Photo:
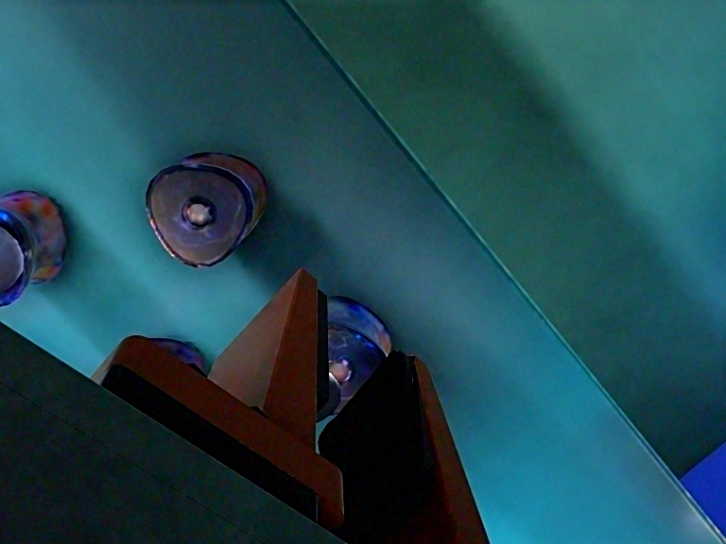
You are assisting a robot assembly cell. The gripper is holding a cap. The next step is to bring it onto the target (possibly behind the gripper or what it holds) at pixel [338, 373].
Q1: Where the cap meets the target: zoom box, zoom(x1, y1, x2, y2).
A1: zoom(70, 200, 390, 520)
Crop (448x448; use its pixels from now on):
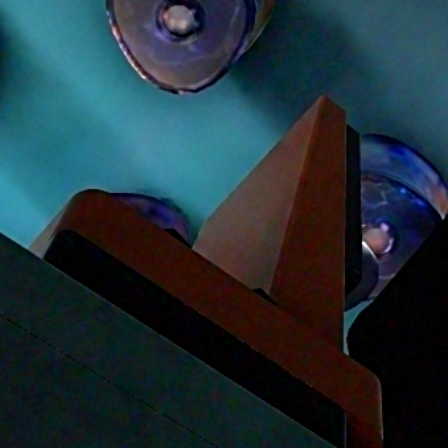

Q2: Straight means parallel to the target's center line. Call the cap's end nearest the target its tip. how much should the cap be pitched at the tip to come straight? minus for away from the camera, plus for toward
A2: -18°

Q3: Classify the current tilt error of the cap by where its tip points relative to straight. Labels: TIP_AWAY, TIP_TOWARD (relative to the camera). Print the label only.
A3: TIP_TOWARD
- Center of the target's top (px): x=375, y=241
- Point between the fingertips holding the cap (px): x=353, y=231
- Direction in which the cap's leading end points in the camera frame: [0.12, -0.55, 0.83]
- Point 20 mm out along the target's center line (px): x=369, y=300
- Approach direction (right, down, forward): [0.01, -0.28, 0.96]
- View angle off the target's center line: 25°

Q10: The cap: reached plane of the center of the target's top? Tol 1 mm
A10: No
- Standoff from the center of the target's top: 13.7 mm
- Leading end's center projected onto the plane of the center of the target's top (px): x=321, y=229
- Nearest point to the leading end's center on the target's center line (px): x=371, y=280
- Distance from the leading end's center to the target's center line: 9.2 mm
